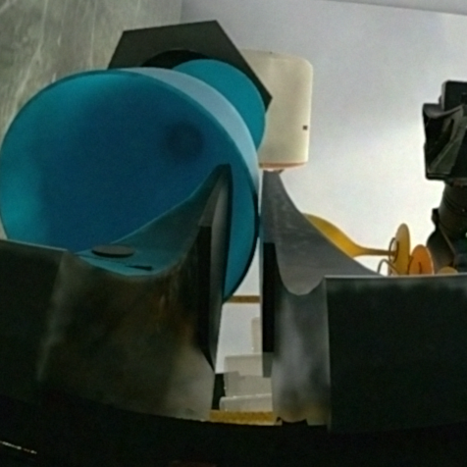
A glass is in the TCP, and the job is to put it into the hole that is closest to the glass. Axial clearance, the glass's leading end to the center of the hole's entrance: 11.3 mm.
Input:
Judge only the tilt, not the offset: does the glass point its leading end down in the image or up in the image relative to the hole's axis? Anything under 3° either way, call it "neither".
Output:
up
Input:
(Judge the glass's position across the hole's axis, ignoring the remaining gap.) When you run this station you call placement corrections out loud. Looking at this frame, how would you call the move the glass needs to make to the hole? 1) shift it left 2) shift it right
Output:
1
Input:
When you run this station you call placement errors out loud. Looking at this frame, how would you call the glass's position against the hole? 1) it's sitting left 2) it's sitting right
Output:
2
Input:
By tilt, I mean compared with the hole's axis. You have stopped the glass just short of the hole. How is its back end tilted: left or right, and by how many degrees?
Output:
Left, 5°
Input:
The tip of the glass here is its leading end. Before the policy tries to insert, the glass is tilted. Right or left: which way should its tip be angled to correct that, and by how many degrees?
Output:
Left, 5 degrees
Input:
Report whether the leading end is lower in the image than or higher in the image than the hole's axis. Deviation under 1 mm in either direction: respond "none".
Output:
lower
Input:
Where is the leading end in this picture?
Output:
(205, 120)
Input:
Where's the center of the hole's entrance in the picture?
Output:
(177, 107)
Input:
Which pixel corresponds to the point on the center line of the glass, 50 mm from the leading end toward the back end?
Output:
(189, 136)
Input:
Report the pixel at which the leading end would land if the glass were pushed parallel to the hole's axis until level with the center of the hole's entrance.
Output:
(206, 119)
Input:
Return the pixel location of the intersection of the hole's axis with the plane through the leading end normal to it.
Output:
(174, 108)
